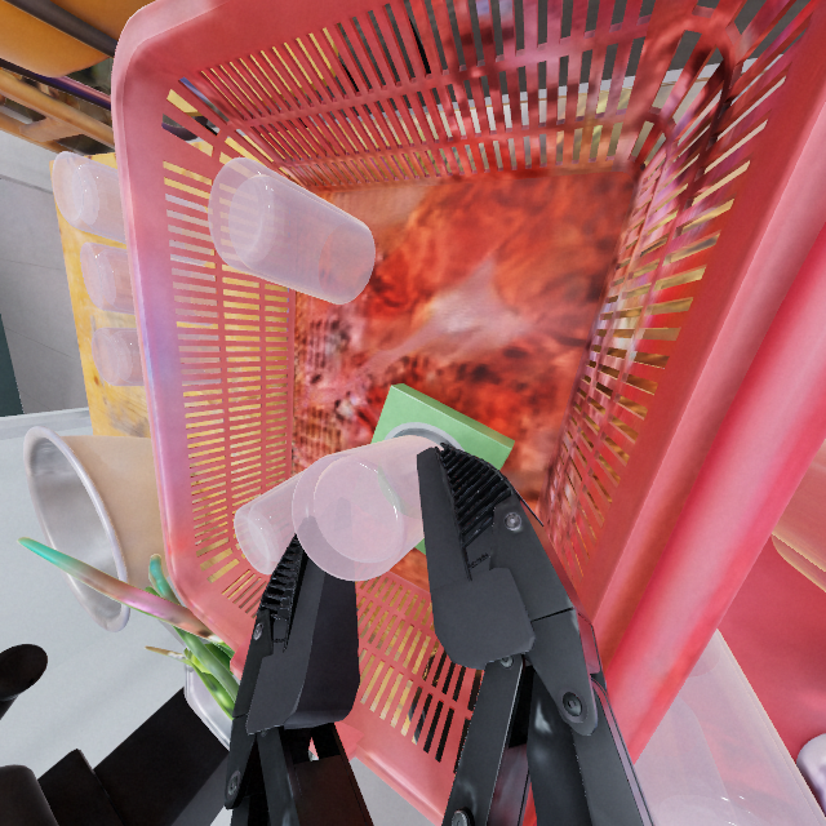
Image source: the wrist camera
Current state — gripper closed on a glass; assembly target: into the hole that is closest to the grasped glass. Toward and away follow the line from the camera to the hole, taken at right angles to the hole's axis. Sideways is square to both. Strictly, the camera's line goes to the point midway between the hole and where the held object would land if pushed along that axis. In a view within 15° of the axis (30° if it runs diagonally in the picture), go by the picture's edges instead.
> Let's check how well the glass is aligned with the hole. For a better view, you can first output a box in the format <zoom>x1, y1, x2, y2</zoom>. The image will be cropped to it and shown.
<zoom>240, 330, 530, 620</zoom>
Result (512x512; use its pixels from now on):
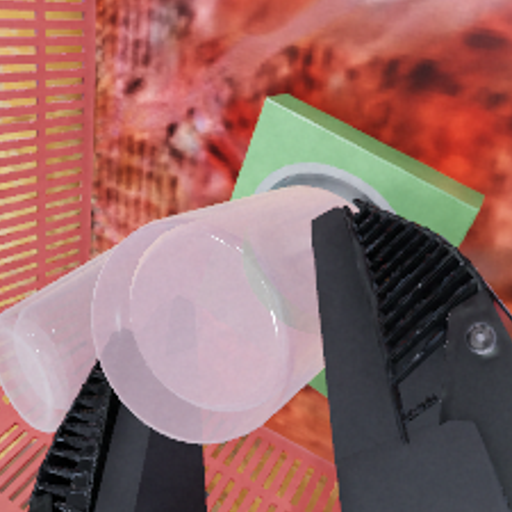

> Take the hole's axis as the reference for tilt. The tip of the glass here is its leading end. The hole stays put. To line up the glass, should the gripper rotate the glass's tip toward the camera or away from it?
Rotate the tip 14° toward the camera.

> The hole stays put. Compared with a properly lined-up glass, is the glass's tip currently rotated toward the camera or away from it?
The tip is rotated 14° away from the camera.

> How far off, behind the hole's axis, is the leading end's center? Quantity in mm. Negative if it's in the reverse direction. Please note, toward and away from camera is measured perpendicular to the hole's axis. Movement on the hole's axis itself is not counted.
-0.5
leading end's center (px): (310, 261)
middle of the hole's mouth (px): (324, 245)
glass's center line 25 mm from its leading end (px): (286, 273)
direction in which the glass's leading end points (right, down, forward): [0.34, 0.06, 0.94]
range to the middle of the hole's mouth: 21.5 cm
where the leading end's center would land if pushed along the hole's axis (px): (326, 245)
